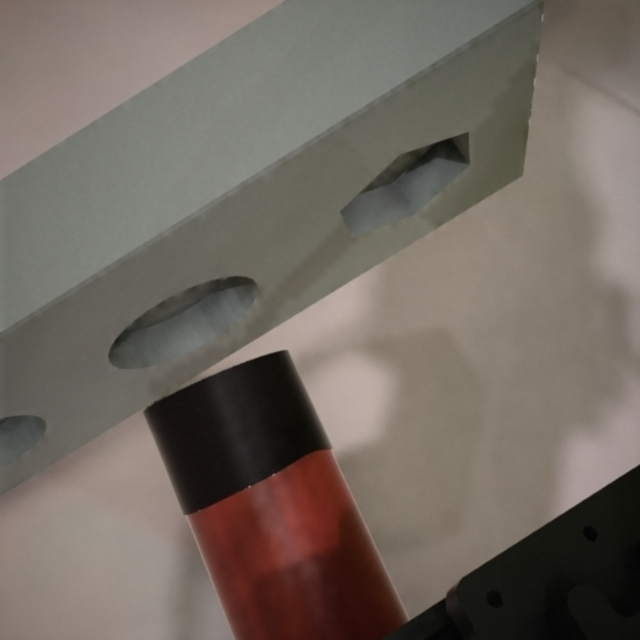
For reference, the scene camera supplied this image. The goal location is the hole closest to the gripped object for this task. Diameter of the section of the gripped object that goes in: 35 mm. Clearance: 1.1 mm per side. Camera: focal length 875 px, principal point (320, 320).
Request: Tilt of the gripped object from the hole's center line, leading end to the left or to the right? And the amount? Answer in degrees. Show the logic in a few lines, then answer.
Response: Leading end at (216, 380)
50 mm back along its center line: (306, 592)
If it were straight, that would be at (327, 585)
The difference has a component of 23.4 px to the left
At about 4.78 px/mm, that's 23.4 / 4.78 = 4.9 mm
Its back end leans asin(4.9 / 50) = 6° that way, so its leading end points to the right
Answer: right, 6°

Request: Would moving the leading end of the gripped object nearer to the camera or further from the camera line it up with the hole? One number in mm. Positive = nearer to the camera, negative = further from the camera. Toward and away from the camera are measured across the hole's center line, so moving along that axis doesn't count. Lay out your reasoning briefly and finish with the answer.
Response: Leading end at (216, 380), hole at (185, 324)
Gap along the axis ≈ 15.0 mm
Pushed straight in, it lands at (186, 324)
Its miss has a component of 0.7 px further from the camera
Scale that way ≈ 1.52 px/mm
Offset = 0.7 / 1.52 = 0.5 mm
Answer: 0.5

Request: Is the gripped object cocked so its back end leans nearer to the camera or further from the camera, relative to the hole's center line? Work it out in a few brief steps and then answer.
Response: If it were straight, the gripped object would be seen about 74° from end-on
It's seen about 85° from end-on
Its back end leans 85 - 74 = 11° further from the camera, so its leading end points nearer to the camera
Answer: further

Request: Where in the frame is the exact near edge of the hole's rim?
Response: (170, 296)

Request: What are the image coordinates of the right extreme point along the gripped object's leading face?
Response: (288, 350)

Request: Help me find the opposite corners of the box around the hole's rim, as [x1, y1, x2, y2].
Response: [108, 276, 257, 369]

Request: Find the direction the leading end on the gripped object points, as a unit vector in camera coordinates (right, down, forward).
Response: [-0.40, -0.91, 0.10]

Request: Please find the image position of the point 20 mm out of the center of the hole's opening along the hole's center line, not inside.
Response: (226, 399)

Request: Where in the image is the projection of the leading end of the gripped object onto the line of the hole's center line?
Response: (215, 380)

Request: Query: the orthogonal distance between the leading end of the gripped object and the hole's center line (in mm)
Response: 0.5 mm
